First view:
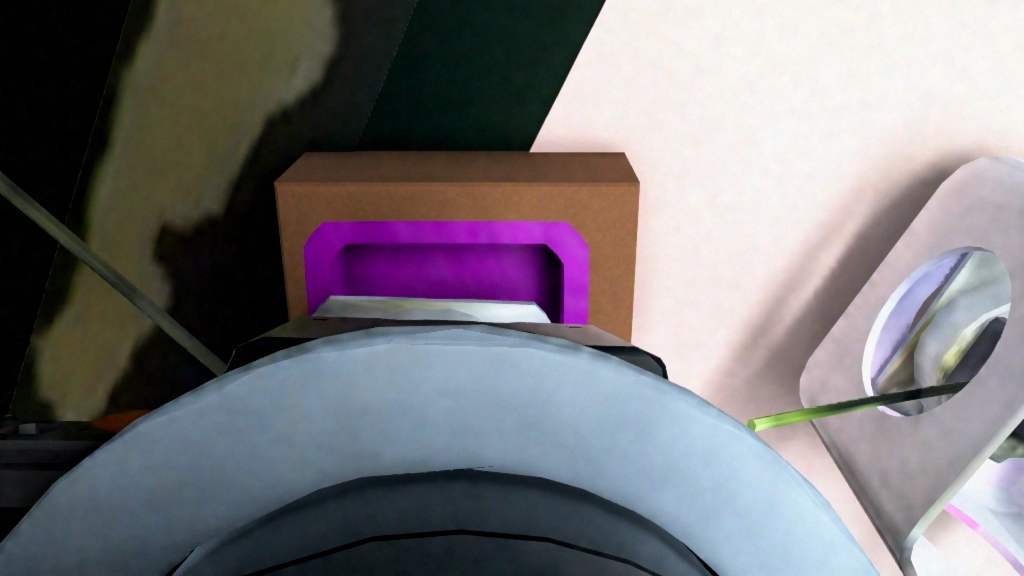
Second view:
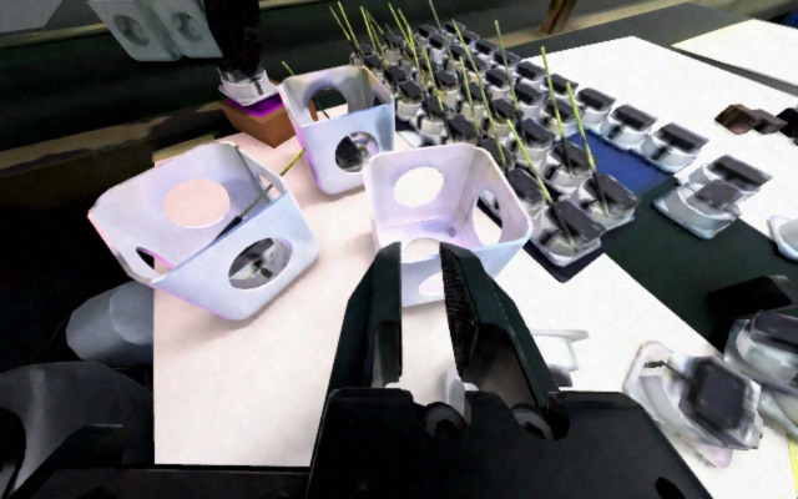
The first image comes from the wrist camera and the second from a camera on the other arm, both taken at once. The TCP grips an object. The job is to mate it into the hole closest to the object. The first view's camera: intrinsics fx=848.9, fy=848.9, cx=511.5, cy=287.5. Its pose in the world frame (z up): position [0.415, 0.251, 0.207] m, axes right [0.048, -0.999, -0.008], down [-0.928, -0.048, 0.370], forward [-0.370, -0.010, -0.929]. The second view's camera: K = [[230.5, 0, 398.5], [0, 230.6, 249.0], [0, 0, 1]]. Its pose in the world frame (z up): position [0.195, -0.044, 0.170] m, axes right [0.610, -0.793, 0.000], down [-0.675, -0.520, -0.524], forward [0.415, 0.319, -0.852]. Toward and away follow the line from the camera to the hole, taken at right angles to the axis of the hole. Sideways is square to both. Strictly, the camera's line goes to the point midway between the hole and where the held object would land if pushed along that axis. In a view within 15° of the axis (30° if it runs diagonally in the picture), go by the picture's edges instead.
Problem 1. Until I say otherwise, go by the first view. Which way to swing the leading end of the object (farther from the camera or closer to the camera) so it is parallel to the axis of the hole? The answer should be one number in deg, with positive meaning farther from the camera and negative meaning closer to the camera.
-2

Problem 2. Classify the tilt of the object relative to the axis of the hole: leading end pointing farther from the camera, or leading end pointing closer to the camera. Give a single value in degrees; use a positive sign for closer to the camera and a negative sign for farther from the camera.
-2
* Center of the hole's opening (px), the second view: x=262, y=98
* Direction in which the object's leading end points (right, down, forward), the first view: [-0.07, -0.36, 0.93]
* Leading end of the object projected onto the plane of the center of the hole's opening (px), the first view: x=434, y=375
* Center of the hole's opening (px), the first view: x=449, y=344
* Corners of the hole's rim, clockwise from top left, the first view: x=326, y=243, x=565, y=243, x=561, y=436, x=342, y=436
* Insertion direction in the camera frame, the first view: [0.01, -0.37, 0.93]
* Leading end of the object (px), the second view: x=250, y=91

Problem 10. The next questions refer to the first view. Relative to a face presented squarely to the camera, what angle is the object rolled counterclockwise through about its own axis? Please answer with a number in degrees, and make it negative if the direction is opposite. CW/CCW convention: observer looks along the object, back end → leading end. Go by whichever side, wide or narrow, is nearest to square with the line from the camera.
1

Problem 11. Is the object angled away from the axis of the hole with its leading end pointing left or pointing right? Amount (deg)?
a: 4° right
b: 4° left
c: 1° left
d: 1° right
b
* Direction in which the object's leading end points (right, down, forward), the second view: [-0.07, 0.50, 0.87]
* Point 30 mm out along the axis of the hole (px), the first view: x=437, y=410
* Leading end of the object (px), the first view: x=430, y=395

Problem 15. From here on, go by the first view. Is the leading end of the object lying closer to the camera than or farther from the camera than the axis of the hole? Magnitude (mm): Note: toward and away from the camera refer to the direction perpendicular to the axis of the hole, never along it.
9 mm farther

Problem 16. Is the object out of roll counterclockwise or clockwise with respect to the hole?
Clockwise

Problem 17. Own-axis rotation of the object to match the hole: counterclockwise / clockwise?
Counterclockwise
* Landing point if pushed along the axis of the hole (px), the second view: x=255, y=100
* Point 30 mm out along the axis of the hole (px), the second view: x=248, y=68

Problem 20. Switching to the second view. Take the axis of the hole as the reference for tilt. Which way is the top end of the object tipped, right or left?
It's tipped right.
